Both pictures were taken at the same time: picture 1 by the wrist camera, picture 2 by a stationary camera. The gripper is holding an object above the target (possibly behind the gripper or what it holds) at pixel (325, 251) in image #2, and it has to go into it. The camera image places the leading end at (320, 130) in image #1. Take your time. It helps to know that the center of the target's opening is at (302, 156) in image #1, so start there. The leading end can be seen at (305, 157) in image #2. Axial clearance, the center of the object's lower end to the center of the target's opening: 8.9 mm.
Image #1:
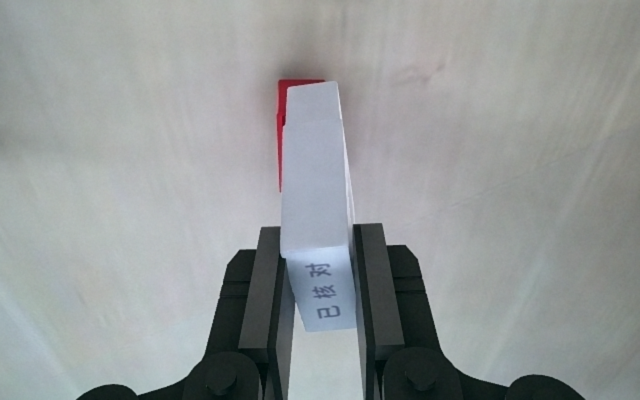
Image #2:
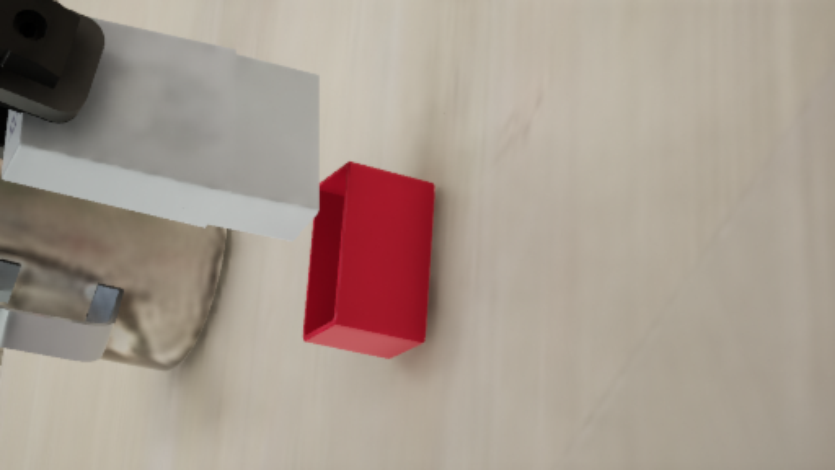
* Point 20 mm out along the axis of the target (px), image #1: (303, 195)
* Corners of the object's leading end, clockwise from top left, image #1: (286, 87), (336, 80), (348, 167), (305, 172)
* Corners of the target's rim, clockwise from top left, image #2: (317, 187), (347, 164), (334, 320), (303, 337)
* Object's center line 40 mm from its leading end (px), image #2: (125, 116)
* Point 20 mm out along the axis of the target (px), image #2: (239, 231)
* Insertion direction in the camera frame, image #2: [0.88, 0.22, 0.42]
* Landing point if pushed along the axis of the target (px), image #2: (342, 167)
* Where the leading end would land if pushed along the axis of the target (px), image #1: (319, 114)
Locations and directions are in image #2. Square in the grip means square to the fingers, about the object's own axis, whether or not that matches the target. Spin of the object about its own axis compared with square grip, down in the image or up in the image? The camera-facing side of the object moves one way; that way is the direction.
Up
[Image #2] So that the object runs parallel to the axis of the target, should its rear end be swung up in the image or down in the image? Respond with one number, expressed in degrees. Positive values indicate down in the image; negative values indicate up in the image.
-2
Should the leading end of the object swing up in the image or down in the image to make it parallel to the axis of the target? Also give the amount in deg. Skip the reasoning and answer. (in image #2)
Down, 2°
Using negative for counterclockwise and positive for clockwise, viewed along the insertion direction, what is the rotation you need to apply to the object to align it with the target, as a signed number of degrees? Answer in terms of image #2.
+10°
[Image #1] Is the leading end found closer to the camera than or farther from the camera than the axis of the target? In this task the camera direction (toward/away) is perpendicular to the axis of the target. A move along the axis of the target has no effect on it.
Closer
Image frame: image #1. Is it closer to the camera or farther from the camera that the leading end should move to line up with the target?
Farther
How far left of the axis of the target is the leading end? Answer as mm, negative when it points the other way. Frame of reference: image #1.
-6.1
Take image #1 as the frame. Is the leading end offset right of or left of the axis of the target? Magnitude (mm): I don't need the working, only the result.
Right, 6.1 mm
